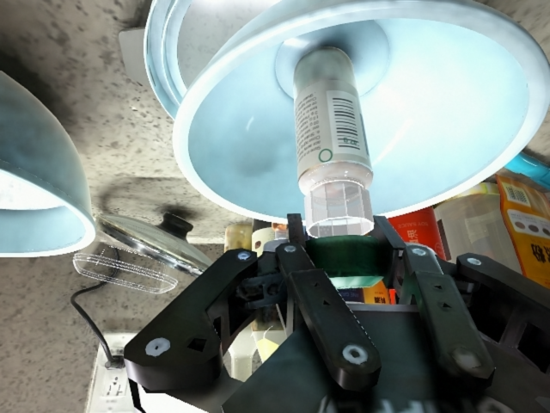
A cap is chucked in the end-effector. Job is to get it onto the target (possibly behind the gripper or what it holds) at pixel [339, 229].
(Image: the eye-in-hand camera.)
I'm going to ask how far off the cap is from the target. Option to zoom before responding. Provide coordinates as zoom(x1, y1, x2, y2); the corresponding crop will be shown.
zoom(250, 170, 400, 320)
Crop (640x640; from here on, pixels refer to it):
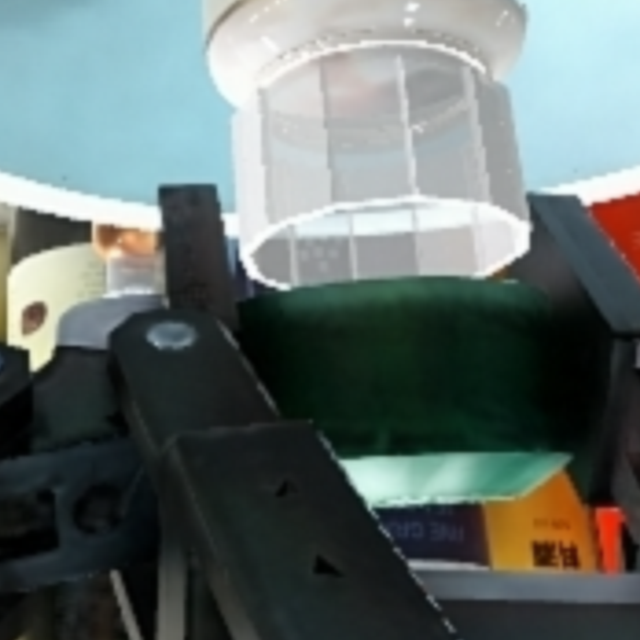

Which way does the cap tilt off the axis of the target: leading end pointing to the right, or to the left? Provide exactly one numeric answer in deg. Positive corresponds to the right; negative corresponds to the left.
0

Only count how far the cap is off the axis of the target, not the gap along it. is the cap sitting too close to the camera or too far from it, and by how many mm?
too far from the camera, 2.0 mm

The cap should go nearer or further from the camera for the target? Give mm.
Nearer, 2.0 mm.

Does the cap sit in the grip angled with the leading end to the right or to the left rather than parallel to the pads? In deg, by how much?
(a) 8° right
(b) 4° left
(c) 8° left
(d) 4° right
b

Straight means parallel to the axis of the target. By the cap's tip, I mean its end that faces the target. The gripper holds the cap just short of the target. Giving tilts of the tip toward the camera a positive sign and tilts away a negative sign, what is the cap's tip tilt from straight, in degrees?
+7°

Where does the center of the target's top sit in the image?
(383, 252)

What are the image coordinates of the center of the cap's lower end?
(373, 305)

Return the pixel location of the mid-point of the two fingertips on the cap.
(358, 254)

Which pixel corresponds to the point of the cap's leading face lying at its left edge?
(207, 319)

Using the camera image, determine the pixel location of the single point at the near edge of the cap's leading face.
(368, 270)

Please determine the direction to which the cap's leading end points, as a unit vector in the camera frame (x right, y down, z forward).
[-0.05, -0.95, 0.31]

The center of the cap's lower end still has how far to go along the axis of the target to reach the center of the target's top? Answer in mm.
5.9 mm

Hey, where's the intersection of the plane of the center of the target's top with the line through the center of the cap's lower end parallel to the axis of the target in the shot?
(368, 259)
